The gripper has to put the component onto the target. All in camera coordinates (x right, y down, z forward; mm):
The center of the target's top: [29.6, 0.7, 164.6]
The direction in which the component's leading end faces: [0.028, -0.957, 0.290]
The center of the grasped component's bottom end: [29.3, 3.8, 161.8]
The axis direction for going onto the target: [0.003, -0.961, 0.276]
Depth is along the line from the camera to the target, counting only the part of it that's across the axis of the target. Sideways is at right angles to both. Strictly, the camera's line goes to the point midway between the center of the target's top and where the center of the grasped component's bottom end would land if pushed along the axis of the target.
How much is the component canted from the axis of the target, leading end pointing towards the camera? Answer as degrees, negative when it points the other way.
-1

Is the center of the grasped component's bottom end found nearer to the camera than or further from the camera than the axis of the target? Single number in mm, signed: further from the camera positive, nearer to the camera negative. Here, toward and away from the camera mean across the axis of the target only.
-1.8

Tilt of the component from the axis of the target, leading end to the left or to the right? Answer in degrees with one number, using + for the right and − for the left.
1
